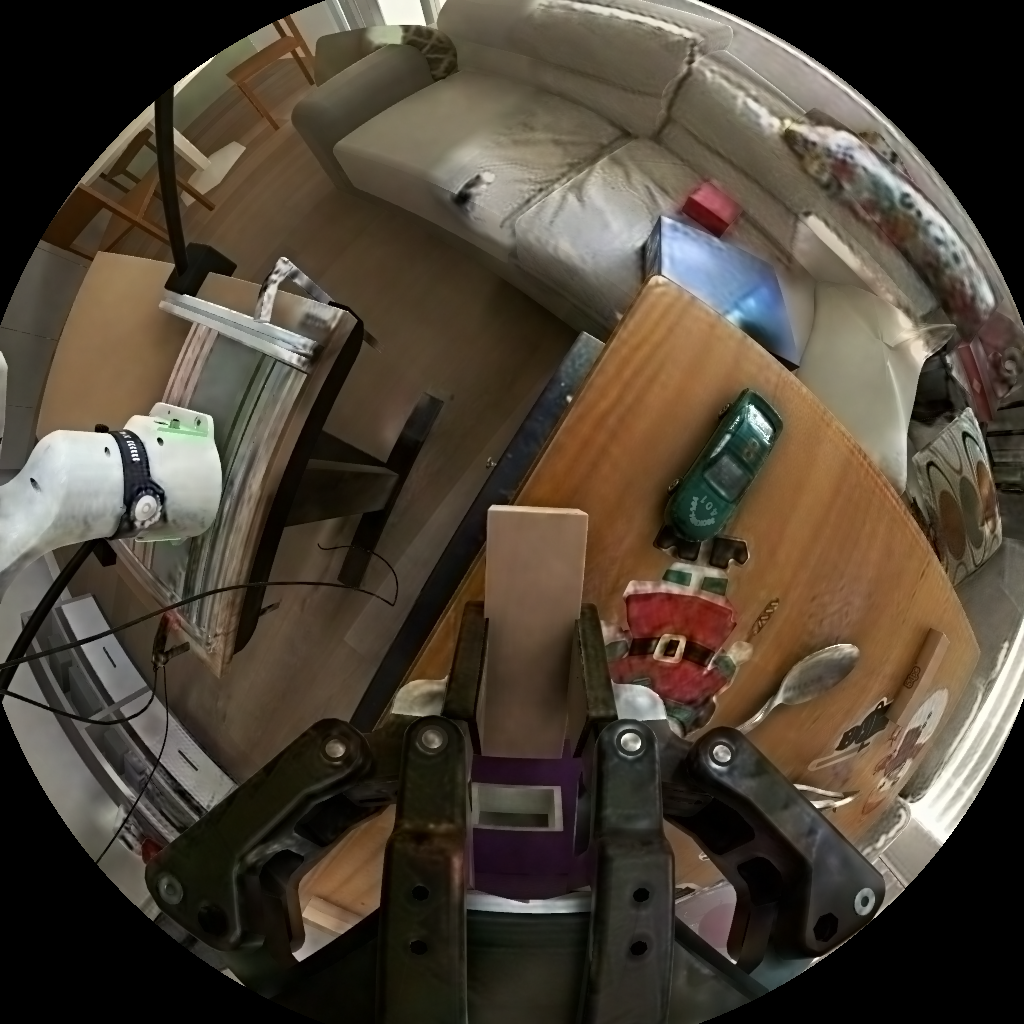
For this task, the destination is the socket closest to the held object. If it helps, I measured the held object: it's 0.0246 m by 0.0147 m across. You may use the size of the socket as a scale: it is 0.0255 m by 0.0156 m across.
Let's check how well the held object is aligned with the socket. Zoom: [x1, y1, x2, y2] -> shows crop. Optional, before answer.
[270, 400, 770, 900]
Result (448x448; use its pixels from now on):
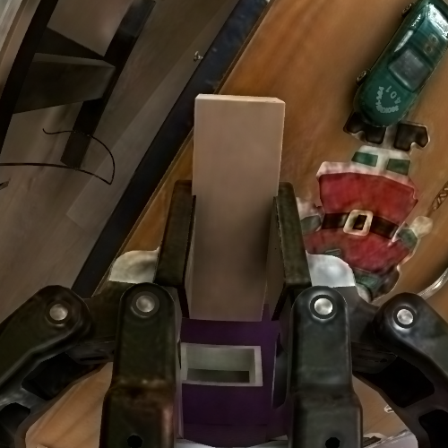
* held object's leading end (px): [225, 308]
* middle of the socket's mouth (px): [219, 364]
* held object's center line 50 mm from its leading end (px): [234, 180]
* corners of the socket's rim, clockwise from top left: [186, 345], [254, 348], [255, 382], [182, 379]
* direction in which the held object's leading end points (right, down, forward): [-0.05, 0.99, 0.10]
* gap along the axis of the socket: 18.0 mm
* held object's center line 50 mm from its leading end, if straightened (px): [233, 194]
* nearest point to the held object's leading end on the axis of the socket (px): [222, 340]
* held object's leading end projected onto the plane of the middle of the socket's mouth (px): [222, 334]
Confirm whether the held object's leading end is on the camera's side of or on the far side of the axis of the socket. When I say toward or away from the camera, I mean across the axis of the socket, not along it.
far side
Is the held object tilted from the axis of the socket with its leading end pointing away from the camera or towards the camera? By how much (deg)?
towards, 11 degrees
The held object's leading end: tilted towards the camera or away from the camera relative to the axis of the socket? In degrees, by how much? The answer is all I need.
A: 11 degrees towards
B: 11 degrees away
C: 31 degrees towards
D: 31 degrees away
A
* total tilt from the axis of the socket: 11 degrees
